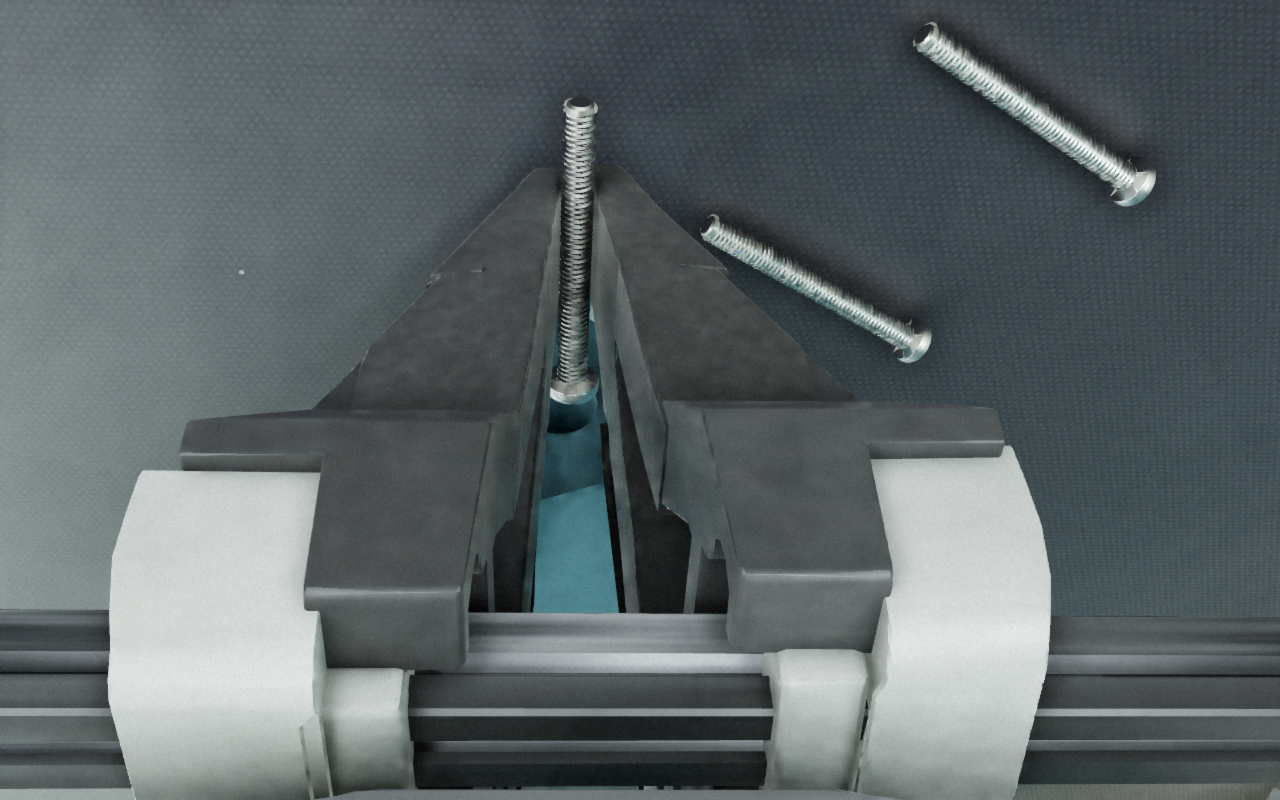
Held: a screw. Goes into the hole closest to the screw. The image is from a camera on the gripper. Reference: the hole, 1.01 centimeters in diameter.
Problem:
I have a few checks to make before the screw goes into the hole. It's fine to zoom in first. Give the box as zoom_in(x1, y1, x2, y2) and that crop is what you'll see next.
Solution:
zoom_in(430, 170, 760, 500)
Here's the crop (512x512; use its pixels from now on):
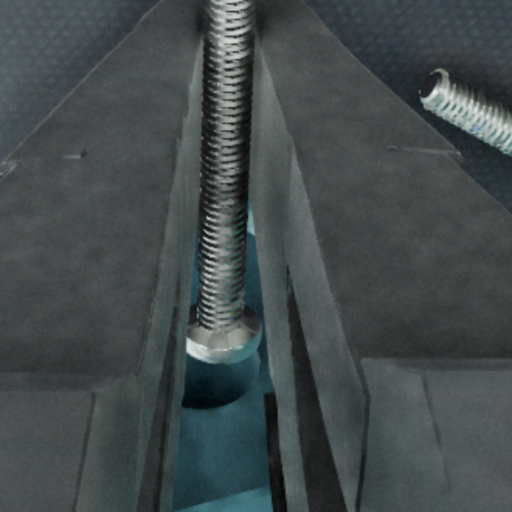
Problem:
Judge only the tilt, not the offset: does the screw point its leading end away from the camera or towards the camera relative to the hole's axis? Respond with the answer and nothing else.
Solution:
Towards
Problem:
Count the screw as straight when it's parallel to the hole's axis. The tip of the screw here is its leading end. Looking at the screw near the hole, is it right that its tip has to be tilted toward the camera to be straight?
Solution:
No
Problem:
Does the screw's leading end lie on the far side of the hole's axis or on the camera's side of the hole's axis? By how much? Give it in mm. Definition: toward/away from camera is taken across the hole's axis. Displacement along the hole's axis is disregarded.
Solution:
Camera's side, 0.3 mm
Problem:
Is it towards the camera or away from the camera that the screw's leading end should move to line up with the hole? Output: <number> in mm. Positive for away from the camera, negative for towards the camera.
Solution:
0.3
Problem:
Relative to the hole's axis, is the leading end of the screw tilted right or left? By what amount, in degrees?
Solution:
0°
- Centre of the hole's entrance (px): (200, 361)
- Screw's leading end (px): (219, 348)
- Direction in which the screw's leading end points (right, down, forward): [-0.05, 0.78, 0.63]
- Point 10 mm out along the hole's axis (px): (202, 287)
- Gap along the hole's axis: 2.4 mm
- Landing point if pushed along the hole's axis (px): (218, 365)
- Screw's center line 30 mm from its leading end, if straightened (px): (226, 99)
